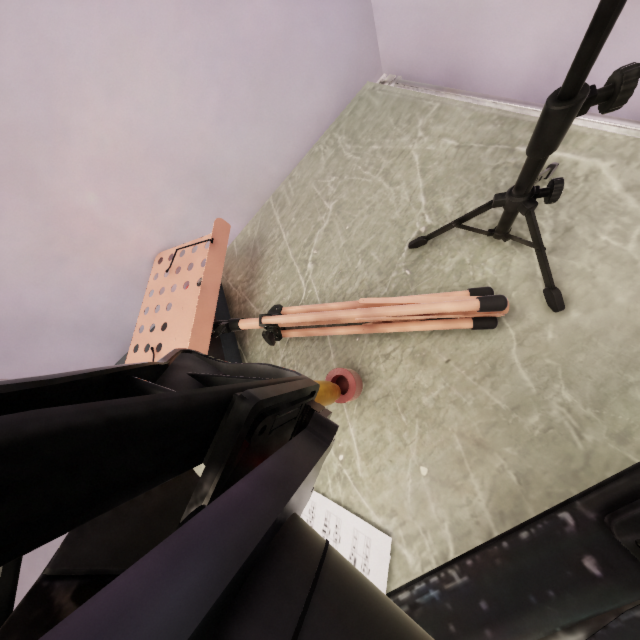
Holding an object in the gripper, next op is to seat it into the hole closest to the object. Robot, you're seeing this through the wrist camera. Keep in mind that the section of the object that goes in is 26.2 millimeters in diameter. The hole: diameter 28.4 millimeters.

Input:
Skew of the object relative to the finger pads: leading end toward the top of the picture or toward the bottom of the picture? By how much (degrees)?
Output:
1 degree up
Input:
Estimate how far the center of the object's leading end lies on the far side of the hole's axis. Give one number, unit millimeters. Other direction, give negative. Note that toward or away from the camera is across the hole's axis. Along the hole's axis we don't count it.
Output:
+10
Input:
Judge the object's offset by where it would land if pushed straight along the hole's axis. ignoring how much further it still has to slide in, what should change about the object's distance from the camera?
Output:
make it closer
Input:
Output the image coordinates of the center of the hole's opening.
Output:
(339, 385)
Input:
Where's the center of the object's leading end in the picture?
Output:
(333, 391)
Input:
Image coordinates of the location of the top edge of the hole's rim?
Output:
(338, 374)
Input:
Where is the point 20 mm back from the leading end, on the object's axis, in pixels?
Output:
(327, 392)
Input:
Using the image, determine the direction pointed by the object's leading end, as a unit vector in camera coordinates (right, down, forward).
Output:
[0.47, 0.25, 0.85]
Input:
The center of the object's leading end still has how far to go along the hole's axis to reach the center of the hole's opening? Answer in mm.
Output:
Hard to tell at this size: roughly 0 to 18 mm. A closer look would settle it.
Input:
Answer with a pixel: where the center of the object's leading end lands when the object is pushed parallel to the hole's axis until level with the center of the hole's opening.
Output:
(333, 391)
